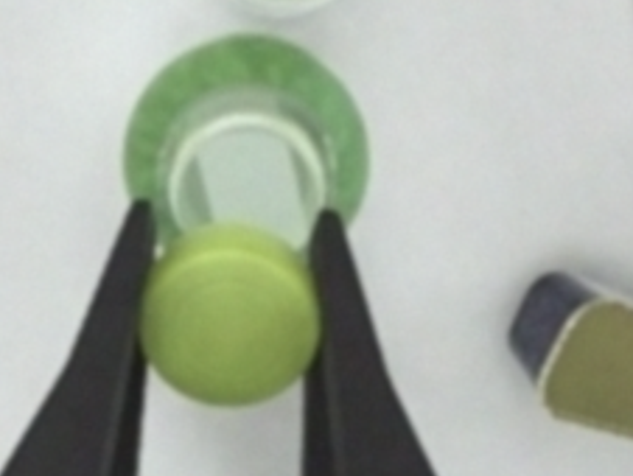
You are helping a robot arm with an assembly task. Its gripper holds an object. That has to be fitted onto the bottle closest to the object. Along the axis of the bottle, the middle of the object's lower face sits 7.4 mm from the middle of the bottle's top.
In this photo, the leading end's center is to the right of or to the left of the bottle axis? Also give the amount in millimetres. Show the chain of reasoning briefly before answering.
Leading end at (230, 304), bottle at (247, 203)
Gap along the axis ≈ 7.4 mm
Pushed straight on, it lands at (230, 289)
Its miss has a component of 18.8 px to the left
Scale that way ≈ 5.49 px/mm
Offset = 18.8 / 5.49 = 3.4 mm
Answer: 3.4 mm left
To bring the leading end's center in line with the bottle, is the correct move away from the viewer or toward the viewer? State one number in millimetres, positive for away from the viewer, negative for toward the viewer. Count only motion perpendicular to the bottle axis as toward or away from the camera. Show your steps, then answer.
Leading end at (230, 304), bottle at (247, 203)
Gap along the axis ≈ 7.4 mm
Pushed straight on, it lands at (230, 289)
Its miss has a component of 85.8 px away from the viewer
Scale that way ≈ 5.25 px/mm
Offset = 85.8 / 5.25 = 16.3 mm
Answer: -16.3
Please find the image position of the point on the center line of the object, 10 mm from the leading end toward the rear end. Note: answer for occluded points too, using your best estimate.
(229, 327)
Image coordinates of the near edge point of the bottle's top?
(245, 131)
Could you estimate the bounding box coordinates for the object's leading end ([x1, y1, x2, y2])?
[145, 221, 316, 379]
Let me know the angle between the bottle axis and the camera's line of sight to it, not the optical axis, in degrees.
13
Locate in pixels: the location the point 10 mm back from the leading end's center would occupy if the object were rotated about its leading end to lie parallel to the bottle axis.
(230, 327)
